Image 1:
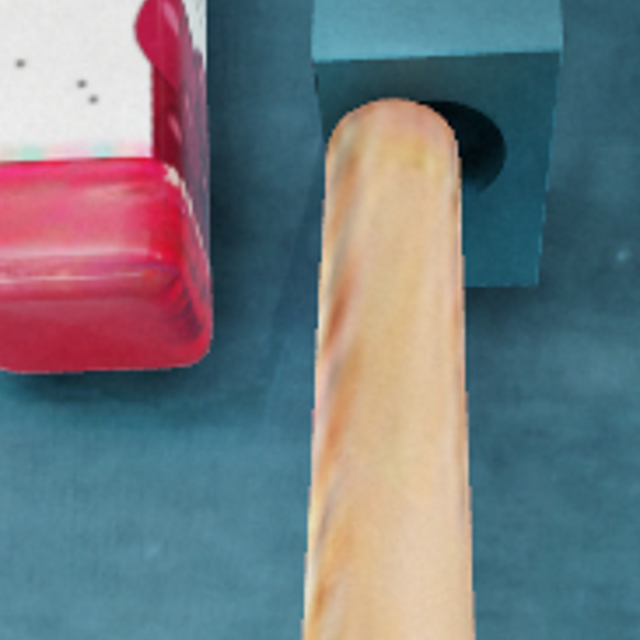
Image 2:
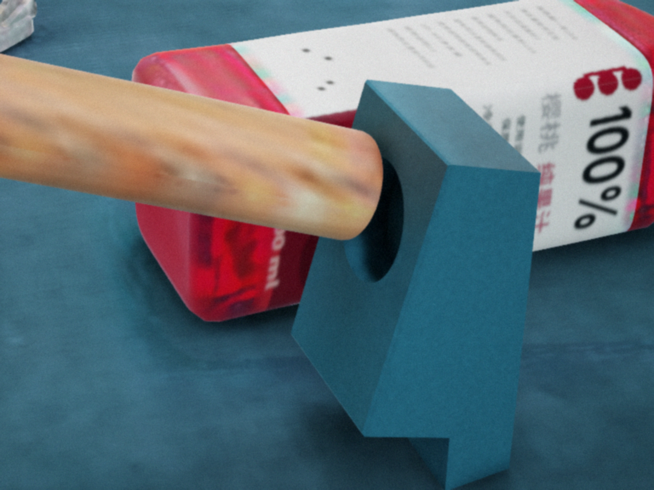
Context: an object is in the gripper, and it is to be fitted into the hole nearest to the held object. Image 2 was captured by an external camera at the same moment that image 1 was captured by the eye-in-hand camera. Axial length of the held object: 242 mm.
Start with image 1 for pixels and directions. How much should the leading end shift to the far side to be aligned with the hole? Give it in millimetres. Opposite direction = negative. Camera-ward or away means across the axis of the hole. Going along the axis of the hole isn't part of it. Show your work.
Image 1: leading end at (392, 151), hole at (432, 156)
Image 2: leading end at (355, 186), hole at (372, 219)
Let g be the gap along the axis, d the offset away from image 1's camera, and s the offset to the right in image 1
s ≈ -8.1 mm
In image 1 it looks -1.3 mm out along the axis: 0.73 g + 0.68 d + 0.02 s = -1.3
In image 2 it looks -7.3 mm across the axis (down is positive): 0.89 d + 0.45 s = -7.3
Solving: g = 2.3 mm, d = -4.1 mm
Answer: 4.1
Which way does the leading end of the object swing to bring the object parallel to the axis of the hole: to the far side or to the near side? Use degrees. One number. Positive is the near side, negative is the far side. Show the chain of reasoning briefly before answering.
If it were straight, the object would be seen about 47° from end-on
It's seen about 40° from end-on
Its rear end leans 47 - 40 = 7° to the near side, so its leading end points to the far side
Answer: 7
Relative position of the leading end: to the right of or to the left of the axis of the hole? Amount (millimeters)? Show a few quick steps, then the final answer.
Leading end at (392, 151), hole at (432, 156)
Gap along the axis ≈ 2.2 mm
Pushed straight in, it lands at (392, 142)
Its miss has a component of 40.3 px left
Scale that way ≈ 4.96 px/mm
Offset = 40.3 / 4.96 = 8.1 mm
Answer: 8.1 mm left
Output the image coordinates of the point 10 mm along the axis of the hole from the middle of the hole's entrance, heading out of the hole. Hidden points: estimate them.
(433, 195)
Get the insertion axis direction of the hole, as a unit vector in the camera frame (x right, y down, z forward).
[0.01, -0.92, 0.40]
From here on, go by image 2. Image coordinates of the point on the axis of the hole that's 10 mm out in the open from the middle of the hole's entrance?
(333, 217)
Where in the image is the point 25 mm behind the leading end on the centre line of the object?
(261, 168)
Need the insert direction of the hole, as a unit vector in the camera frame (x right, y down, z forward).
[0.89, 0.06, 0.46]
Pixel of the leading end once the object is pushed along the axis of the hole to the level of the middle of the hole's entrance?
(363, 187)
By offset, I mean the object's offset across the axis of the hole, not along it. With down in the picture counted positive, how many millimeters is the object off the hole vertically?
-7.3 mm
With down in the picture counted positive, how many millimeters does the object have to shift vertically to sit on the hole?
7.3 mm
